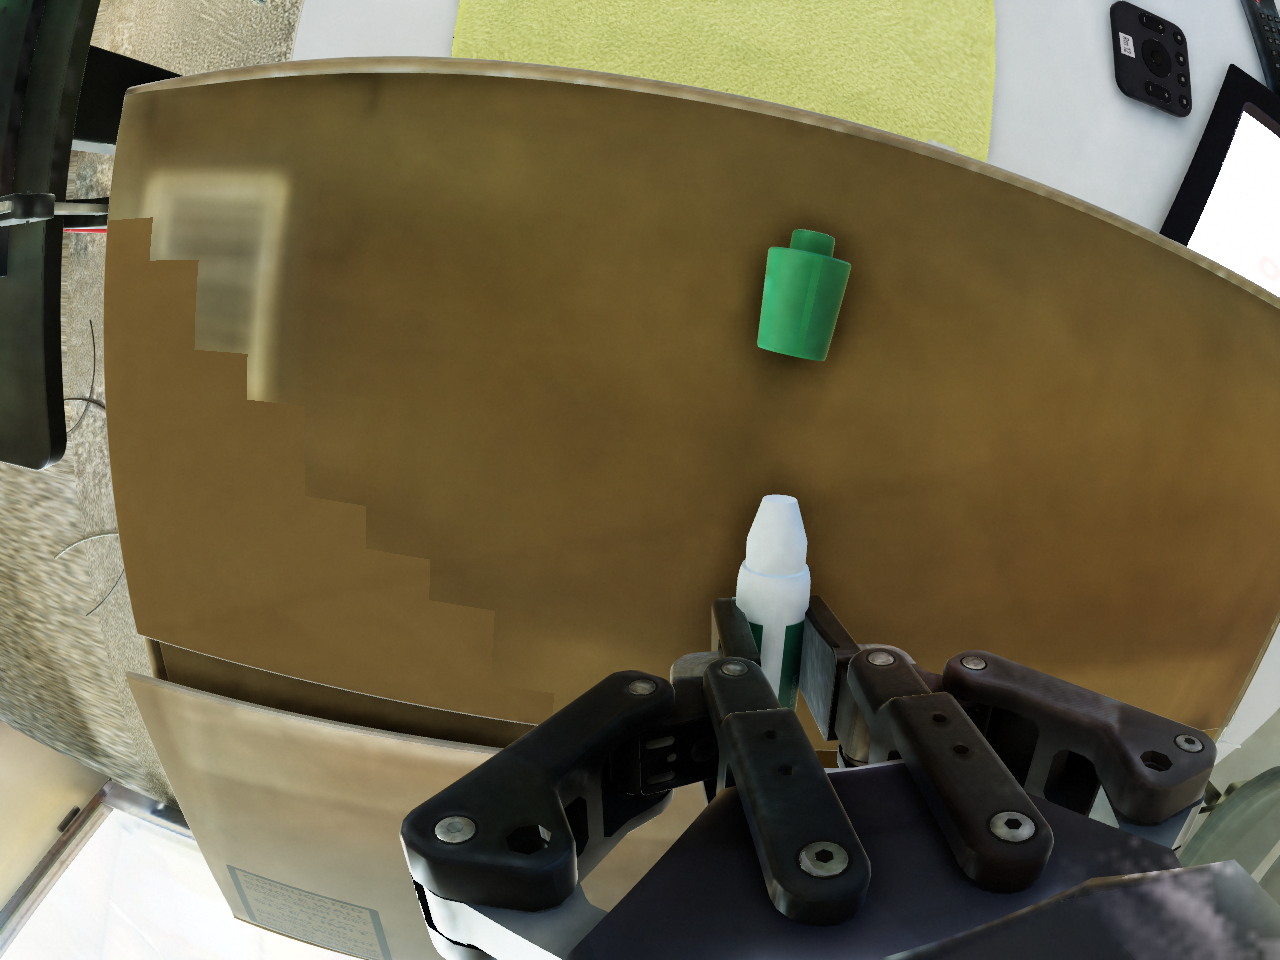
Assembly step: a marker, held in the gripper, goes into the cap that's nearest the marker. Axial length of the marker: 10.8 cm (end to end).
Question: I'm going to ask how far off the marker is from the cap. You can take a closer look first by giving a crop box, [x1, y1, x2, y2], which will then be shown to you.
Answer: [510, 290, 1000, 780]
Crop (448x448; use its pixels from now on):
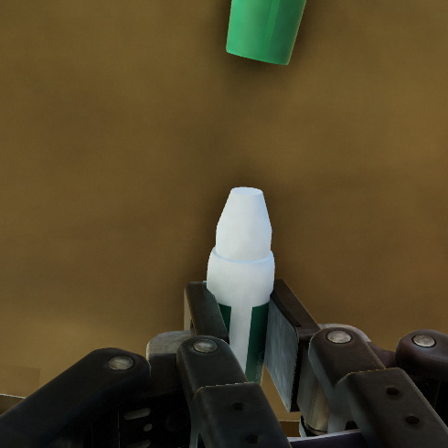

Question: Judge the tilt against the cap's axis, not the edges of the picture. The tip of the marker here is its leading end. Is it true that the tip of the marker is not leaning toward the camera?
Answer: Yes

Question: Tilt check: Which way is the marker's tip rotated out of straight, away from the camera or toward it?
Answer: The tip is rotated 2° away from the camera.

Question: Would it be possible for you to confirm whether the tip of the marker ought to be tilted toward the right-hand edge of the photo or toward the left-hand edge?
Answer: It ought to be tilted toward the right-hand edge.

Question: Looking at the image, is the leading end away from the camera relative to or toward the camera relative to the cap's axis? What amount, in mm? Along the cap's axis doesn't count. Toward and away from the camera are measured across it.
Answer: Hard to tell from this view: probably between 9.0 mm toward and 6.0 mm away. I'd look again from closer, or from another side.
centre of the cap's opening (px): (256, 57)
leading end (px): (246, 191)
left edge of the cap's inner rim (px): (228, 51)
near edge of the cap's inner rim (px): (256, 59)
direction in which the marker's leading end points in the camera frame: [0.01, -0.97, -0.23]
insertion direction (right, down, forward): [0.17, -0.94, -0.30]
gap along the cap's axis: 33.1 mm
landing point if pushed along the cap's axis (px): (276, 63)
